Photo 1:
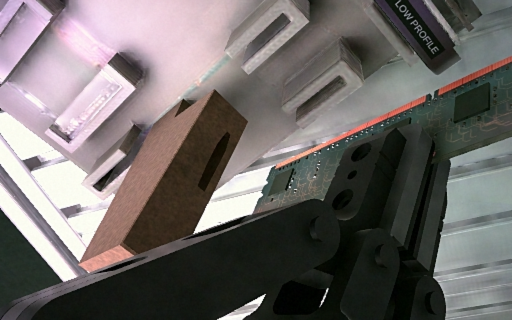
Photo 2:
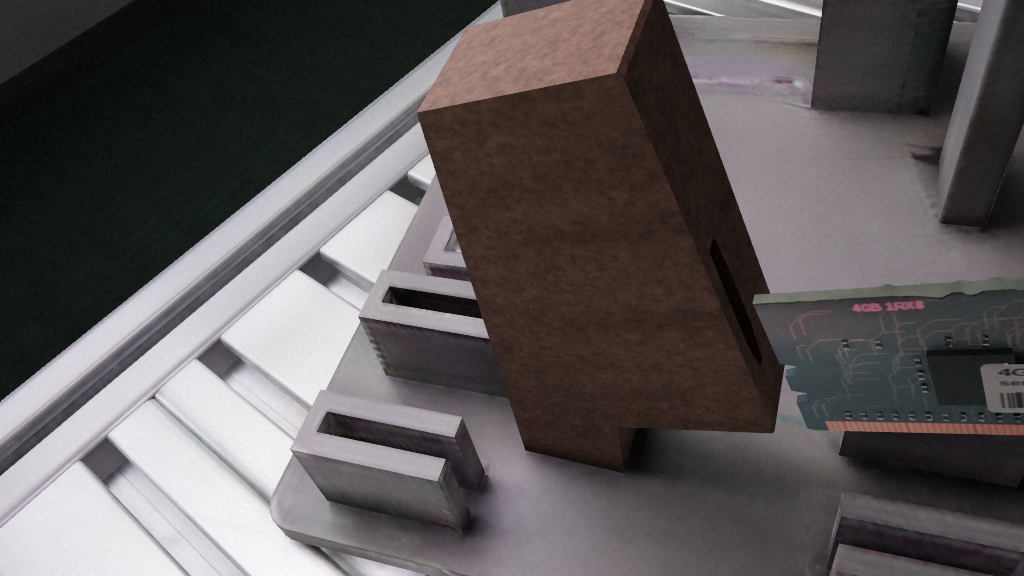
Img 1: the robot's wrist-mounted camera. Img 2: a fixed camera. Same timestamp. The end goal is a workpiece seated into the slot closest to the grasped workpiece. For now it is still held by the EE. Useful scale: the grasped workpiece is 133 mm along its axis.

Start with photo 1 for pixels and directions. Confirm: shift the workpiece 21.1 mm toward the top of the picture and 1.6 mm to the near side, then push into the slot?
Yes. It's already straight, so go ahead.
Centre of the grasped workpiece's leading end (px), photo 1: [260, 196]
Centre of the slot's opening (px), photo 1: [215, 159]
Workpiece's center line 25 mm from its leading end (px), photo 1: [308, 176]
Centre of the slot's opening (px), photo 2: [738, 306]
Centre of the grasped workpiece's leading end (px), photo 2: [783, 367]
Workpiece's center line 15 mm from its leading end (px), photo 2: [897, 365]
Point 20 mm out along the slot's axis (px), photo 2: [864, 302]
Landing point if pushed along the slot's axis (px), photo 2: [702, 367]
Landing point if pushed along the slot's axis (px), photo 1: [241, 204]
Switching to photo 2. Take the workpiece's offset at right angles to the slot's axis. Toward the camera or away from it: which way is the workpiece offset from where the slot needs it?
Toward
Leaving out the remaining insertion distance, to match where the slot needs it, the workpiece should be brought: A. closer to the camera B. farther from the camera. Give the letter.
B
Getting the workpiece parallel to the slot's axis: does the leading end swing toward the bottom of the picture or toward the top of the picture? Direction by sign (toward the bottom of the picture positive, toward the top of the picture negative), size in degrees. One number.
-1.1
